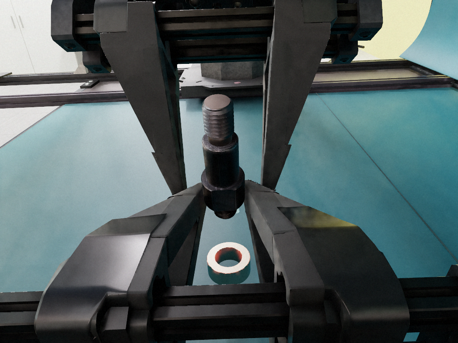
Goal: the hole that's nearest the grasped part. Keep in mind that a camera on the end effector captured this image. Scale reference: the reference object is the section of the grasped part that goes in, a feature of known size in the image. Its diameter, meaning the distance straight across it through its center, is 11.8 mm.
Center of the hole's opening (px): (228, 256)
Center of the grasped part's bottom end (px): (225, 211)
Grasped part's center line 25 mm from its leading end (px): (222, 178)
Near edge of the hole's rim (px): (229, 266)
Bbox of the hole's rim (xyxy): [215, 247, 241, 266]
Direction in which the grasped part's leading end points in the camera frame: [0.04, 0.70, 0.72]
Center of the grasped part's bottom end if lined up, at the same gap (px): (225, 208)
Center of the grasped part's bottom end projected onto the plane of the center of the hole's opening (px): (228, 259)
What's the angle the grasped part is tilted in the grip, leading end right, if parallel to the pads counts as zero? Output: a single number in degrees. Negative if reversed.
0
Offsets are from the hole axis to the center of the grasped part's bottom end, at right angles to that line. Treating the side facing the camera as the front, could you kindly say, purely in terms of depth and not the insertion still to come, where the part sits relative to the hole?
In front of it
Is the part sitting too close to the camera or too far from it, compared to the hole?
Too close
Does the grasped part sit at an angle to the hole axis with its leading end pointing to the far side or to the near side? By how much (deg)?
Far side, 16°
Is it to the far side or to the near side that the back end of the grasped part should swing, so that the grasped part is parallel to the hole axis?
Far side
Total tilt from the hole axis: 16°
